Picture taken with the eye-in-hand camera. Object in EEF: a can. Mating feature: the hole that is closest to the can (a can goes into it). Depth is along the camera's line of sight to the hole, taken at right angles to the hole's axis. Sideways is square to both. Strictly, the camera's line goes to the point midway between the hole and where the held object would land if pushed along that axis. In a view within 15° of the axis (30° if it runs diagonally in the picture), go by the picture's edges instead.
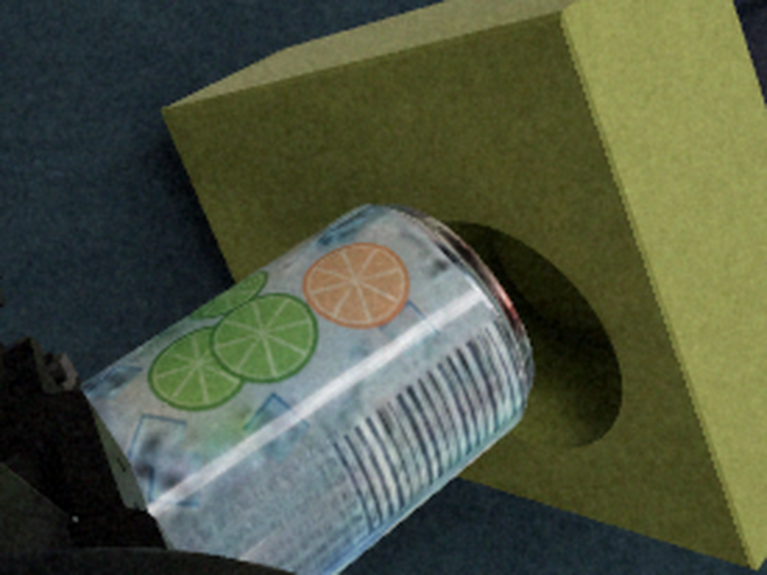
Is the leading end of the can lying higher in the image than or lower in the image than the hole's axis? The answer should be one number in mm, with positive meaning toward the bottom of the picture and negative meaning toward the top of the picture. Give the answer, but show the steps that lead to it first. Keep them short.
Leading end at (445, 302), hole at (499, 335)
Gap along the axis ≈ 8.1 mm
Pushed straight in, it lands at (467, 283)
Its miss has a component of 59.9 px toward the top of the picture
Scale that way ≈ 4.74 px/mm
Offset = 59.9 / 4.74 = 12.6 mm
So: -12.6

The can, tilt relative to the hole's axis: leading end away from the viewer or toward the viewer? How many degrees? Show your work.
If it were straight, the can would be seen about 53° from end-on
It's seen about 64° from end-on
Its tail end leans 64 - 53 = 11° away from the viewer, so its leading end points toward the viewer
So: 11 degrees toward

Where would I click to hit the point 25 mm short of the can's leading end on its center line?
(357, 366)

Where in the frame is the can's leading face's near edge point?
(485, 260)

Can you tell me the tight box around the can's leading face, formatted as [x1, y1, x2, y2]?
[369, 201, 537, 402]

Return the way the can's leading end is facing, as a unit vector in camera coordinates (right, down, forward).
[0.81, -0.47, 0.35]

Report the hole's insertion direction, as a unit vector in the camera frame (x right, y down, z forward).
[0.74, -0.41, 0.53]

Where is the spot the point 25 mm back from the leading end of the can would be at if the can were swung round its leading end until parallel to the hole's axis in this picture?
(368, 364)
